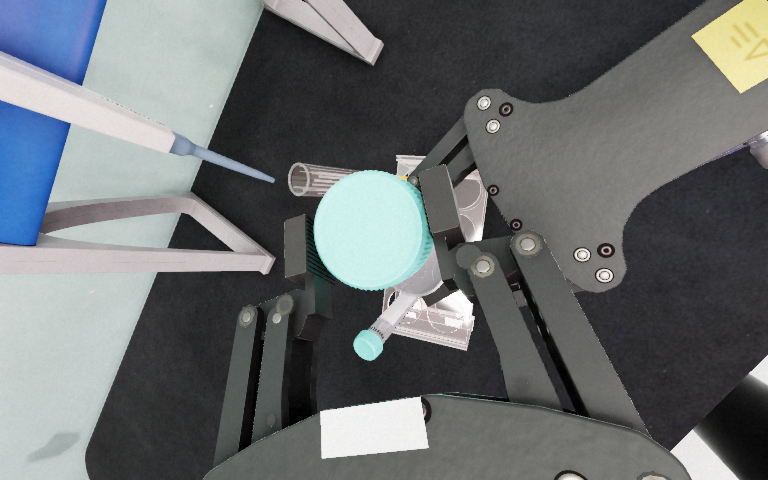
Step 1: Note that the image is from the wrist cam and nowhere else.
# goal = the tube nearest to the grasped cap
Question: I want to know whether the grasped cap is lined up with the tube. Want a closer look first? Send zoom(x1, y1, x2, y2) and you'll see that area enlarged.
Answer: zoom(240, 140, 510, 410)
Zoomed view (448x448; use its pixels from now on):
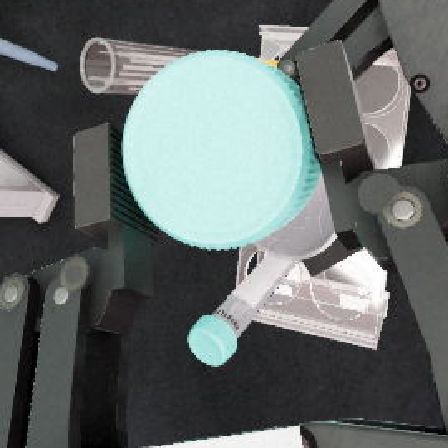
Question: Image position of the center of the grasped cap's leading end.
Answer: x=232, y=149
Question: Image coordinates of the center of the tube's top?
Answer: x=288, y=203
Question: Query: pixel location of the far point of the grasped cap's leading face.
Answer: x=152, y=173
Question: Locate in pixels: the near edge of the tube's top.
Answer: x=344, y=189
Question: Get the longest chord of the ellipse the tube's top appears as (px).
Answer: 115
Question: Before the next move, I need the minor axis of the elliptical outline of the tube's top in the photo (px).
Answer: 110
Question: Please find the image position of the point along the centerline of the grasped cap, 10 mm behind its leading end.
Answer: x=216, y=150
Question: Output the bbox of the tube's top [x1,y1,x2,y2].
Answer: [234, 147, 345, 260]
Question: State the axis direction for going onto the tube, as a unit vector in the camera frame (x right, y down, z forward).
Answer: [0.34, -0.05, 0.94]
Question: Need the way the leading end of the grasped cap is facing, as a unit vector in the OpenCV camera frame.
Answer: [0.27, -0.04, 0.96]
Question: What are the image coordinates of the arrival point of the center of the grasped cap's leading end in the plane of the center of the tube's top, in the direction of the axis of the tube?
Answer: x=277, y=146
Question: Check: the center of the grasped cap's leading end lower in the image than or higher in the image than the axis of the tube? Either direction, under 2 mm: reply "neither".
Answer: higher
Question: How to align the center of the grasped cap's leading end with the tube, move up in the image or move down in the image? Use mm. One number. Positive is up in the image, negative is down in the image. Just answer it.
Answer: -14.2
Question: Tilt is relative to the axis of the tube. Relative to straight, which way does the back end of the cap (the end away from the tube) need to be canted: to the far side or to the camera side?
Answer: Far side
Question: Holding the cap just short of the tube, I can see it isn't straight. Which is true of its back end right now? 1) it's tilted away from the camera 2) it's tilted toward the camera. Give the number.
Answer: 2
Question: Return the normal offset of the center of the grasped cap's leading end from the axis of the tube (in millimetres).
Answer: 14.2
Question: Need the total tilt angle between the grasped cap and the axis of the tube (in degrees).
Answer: 4
